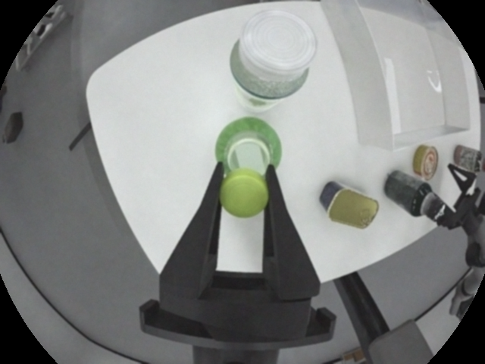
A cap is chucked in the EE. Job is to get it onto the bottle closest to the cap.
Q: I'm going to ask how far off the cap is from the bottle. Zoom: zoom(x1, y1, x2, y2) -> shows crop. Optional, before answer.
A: zoom(190, 110, 320, 240)
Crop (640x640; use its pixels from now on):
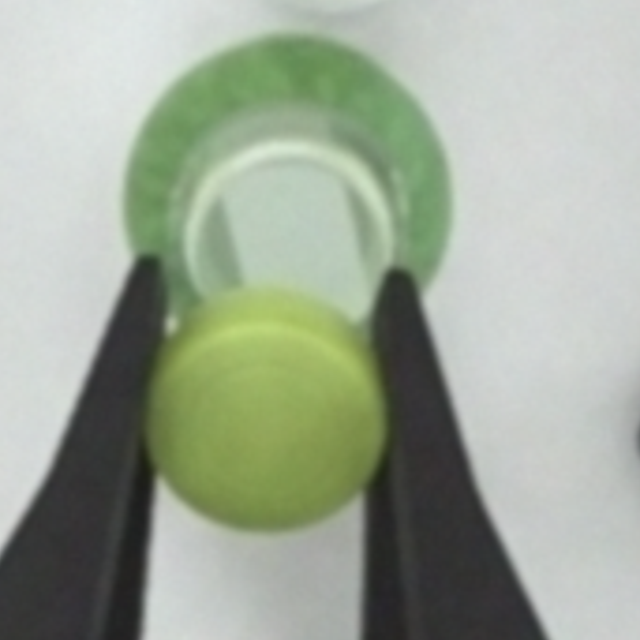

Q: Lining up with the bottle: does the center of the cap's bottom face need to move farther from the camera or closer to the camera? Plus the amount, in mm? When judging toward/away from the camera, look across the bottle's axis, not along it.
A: 16.3 mm closer

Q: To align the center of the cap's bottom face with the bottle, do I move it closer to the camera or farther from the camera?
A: Closer

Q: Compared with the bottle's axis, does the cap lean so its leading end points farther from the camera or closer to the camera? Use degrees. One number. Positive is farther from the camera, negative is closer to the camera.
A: -1

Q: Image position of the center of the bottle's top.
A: (289, 260)

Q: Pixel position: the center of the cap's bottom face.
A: (266, 395)

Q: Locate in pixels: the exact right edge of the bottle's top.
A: (385, 258)

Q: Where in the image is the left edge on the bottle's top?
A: (192, 263)

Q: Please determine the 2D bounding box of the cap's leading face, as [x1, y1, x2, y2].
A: [152, 284, 381, 495]

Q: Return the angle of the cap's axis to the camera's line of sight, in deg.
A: 23

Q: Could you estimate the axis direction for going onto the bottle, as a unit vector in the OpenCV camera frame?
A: [0.01, -0.33, 0.94]

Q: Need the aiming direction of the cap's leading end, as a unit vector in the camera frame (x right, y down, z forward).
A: [0.03, -0.34, 0.94]

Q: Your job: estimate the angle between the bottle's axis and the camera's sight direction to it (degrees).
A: 13

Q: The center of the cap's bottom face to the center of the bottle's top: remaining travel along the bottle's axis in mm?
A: Hard to tell when looking along the axis: probably 0 to 12 mm. A look from the side would help.

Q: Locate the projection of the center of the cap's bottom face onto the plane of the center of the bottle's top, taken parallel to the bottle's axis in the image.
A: (266, 375)

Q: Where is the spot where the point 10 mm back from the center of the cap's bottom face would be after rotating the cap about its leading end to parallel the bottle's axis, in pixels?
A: (266, 426)

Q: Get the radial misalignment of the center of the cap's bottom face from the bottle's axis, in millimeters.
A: 16.7
